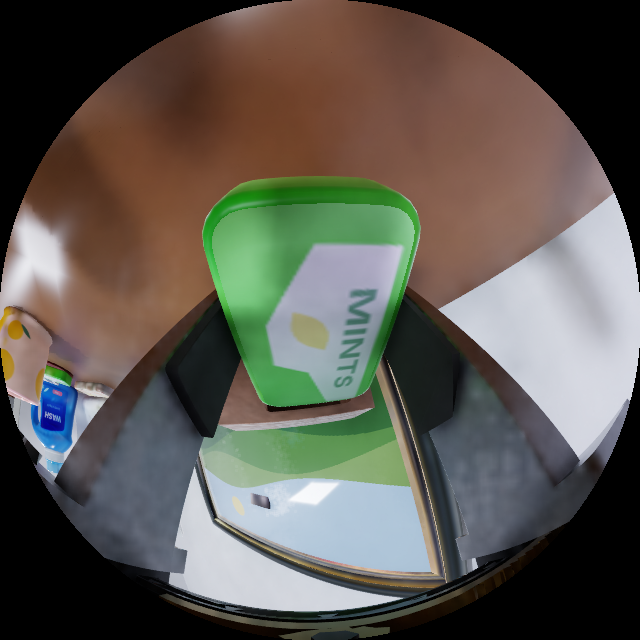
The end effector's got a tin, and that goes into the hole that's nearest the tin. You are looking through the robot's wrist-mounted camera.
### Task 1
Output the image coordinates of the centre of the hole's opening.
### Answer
(306, 388)
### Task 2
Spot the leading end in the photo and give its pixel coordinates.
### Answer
(313, 385)
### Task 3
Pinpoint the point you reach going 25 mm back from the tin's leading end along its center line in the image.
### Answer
(312, 355)
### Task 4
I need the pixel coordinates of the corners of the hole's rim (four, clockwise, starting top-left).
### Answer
(261, 373), (344, 365), (352, 401), (264, 412)
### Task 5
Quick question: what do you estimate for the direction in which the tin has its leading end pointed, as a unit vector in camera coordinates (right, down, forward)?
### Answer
[-0.02, 0.72, 0.70]
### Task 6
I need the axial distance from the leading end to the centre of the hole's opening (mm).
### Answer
23.6
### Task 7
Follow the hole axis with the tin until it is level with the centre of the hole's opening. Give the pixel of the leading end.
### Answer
(308, 396)
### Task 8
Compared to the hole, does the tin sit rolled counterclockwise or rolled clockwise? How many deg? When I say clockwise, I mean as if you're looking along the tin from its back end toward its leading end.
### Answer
2° clockwise
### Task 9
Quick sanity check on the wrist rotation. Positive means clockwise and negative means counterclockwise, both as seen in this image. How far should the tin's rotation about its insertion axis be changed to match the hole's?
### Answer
-2°
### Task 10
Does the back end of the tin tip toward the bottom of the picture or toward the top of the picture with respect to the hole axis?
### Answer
Up
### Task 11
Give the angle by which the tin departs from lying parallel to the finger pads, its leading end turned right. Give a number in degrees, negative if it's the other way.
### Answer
0
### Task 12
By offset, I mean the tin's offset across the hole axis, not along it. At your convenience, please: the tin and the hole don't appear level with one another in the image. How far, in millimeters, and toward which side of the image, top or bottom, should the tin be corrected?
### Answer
Toward the top, 4.7 mm
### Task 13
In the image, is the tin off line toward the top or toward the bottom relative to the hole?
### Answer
Toward the bottom
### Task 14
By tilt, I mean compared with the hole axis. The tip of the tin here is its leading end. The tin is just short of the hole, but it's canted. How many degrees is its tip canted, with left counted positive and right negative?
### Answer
-7°
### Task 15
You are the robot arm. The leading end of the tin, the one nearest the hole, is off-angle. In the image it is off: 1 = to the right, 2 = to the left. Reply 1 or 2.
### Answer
1
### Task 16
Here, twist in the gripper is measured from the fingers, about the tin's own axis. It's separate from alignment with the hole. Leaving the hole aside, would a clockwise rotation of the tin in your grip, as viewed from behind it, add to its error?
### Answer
No
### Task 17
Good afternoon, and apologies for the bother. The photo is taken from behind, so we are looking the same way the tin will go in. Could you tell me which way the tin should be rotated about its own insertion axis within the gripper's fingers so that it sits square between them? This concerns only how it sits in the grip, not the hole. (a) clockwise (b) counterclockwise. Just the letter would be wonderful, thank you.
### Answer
a
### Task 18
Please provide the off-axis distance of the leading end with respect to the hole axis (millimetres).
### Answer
4.8
